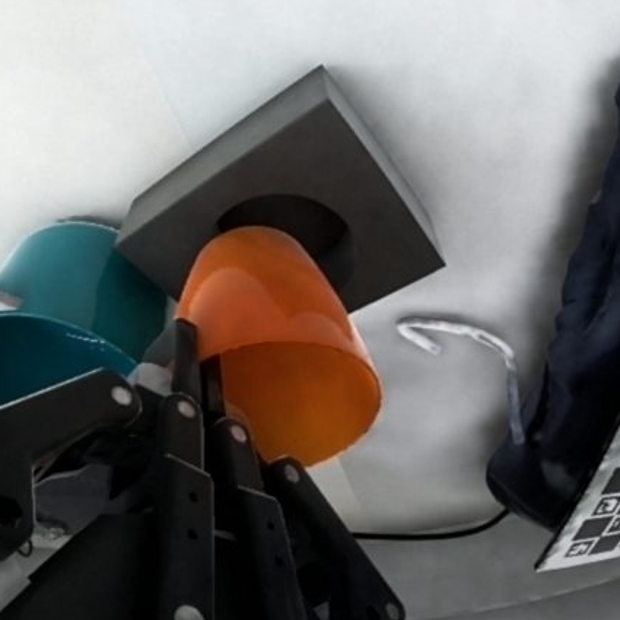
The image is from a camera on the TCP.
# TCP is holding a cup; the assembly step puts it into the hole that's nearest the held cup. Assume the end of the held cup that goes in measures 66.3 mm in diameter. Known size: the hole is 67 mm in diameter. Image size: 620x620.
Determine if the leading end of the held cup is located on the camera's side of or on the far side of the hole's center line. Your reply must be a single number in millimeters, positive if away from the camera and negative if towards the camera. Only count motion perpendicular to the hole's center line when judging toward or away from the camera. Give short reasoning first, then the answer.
Leading end at (251, 273), hole at (281, 258)
Gap along the axis ≈ 4.5 mm
Pushed straight in, it lands at (251, 266)
Its miss has a component of 10.7 px away from the camera
Scale that way ≈ 1.73 px/mm
Offset = 10.7 / 1.73 = 6.2 mm
=> 6.2
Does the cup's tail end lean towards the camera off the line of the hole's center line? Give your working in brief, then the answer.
If it were straight, the cup would be seen about 41° from end-on
It's seen about 39° from end-on
Its tail end leans 41 - 39 = 2° towards the camera, so its leading end points away from the camera
=> yes
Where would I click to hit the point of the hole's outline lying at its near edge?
(286, 193)
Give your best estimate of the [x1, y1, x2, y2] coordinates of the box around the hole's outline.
[205, 193, 357, 312]
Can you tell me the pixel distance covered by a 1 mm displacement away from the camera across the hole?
1.8
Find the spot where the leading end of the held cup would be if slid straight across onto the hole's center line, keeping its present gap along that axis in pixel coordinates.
(280, 264)
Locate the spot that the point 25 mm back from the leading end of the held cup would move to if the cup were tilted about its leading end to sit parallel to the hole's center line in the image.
(247, 313)
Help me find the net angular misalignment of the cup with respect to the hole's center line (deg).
9
